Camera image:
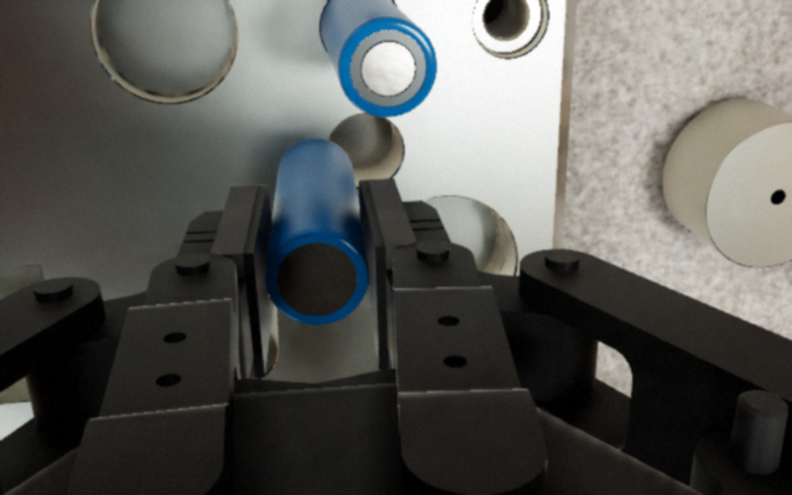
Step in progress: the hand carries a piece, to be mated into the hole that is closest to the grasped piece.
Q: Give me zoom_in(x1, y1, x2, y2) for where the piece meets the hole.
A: zoom_in(190, 60, 460, 330)
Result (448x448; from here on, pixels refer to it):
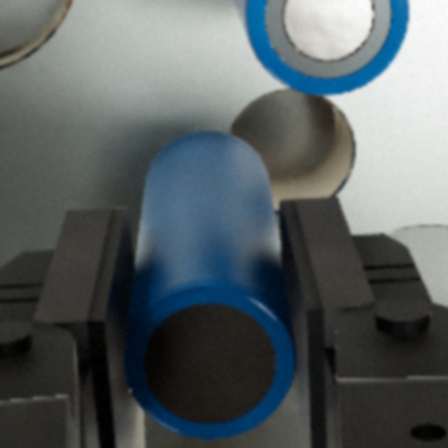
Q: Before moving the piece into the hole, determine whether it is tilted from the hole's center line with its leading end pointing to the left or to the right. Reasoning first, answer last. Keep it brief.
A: Leading end at [208, 188]
50 mm back along its center line: [209, 316]
If it were straight, that would be at [235, 323]
The difference has a component of 22.7 px to the left
At about 8.82 px/mm, that's 22.7 / 8.82 = 2.6 mm
Its tail end leans asin(2.6 / 50) = 3° that way, so its leading end points to the right
Answer: right
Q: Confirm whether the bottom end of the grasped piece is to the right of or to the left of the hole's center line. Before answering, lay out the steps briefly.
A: Leading end at [208, 188], hole at [290, 152]
Gap along the axis ≈ 2.0 mm
Pushed straight in, it lands at [207, 184]
Its miss has a component of 89.3 px to the left
Scale that way ≈ 6.79 px/mm
Offset = 89.3 / 6.79 = 13.2 mm
Answer: left
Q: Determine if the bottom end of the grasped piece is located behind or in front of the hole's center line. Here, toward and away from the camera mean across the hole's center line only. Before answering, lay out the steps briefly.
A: Leading end at [208, 188], hole at [290, 152]
Gap along the axis ≈ 2.0 mm
Pushed straight in, it lands at [207, 184]
Its miss has a component of 7.0 px away from the viewer
Scale that way ≈ 6.48 px/mm
Offset = 7.0 / 6.48 = 1.1 mm
Answer: behind
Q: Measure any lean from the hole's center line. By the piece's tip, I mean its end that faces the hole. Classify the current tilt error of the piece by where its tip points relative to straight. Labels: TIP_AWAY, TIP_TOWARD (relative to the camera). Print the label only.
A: TIP_AWAY
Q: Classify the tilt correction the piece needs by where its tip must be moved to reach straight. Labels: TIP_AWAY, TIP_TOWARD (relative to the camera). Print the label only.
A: TIP_TOWARD
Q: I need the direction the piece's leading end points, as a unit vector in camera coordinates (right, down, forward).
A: [-0.09, -0.37, 0.92]
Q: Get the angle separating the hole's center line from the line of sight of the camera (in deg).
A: 18
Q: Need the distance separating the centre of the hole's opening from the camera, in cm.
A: 21.0 cm
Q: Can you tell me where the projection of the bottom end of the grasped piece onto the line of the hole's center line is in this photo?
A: [292, 156]
